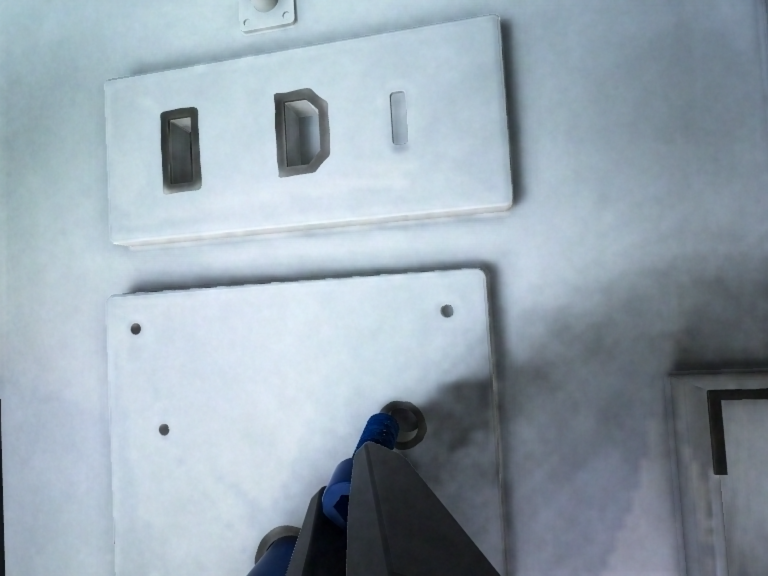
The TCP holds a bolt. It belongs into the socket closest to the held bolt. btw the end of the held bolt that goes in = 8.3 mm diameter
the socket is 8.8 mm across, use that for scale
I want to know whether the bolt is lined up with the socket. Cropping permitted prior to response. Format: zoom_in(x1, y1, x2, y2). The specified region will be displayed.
zoom_in(330, 370, 450, 490)
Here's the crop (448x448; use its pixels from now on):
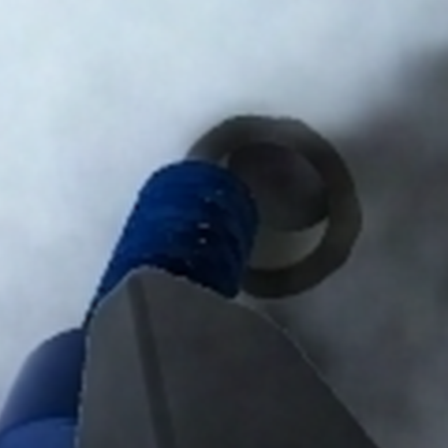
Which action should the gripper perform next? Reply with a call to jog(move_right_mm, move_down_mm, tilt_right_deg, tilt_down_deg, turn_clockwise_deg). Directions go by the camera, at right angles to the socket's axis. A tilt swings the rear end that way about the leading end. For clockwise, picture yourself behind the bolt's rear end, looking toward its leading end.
jog(3.9, 0.6, 2, -19, 0)
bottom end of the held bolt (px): [199, 209]
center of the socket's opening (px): [266, 206]
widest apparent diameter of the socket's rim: 130 px
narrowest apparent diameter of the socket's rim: 123 px
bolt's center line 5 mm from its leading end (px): [183, 253]
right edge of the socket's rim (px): [329, 209]
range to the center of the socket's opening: 12.7 cm
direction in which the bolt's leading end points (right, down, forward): [0.21, -0.30, 0.93]
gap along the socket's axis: 4 mm
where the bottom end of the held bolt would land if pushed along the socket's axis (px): [210, 194]
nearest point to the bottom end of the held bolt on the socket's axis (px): [256, 221]
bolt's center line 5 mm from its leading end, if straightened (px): [184, 229]
